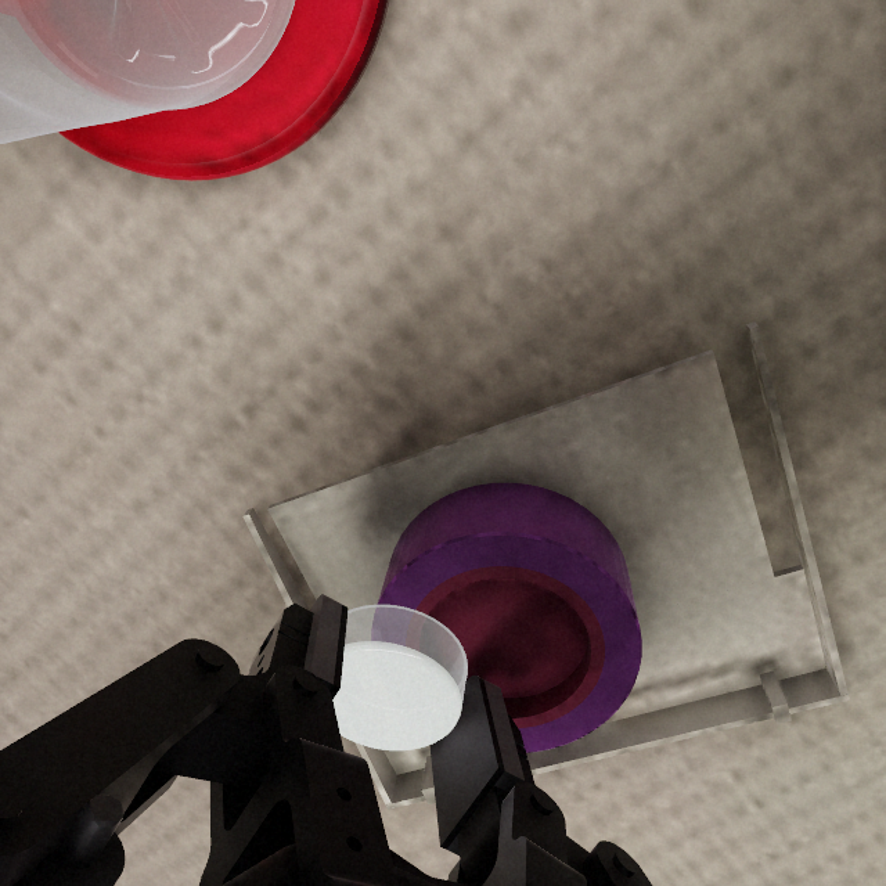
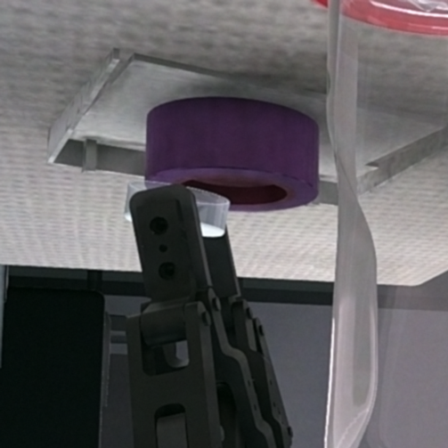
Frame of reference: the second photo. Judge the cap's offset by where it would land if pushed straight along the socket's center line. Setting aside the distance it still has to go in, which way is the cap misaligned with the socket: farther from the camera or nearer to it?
Nearer
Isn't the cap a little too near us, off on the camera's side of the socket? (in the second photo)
Yes
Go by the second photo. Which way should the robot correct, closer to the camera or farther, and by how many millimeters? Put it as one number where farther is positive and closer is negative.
+19 mm
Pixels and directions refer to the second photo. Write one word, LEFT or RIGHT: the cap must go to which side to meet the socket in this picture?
RIGHT
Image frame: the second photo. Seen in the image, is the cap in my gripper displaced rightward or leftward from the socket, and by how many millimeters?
Leftward, 20 mm
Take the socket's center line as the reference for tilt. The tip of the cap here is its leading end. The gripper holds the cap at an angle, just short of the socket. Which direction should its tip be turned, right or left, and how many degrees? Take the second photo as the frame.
Left, 7 degrees
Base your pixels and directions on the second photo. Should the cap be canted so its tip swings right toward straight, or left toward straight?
Left
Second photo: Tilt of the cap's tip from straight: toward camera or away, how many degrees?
Toward, 6°
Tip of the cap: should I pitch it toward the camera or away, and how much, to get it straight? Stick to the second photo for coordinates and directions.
Away, 6°
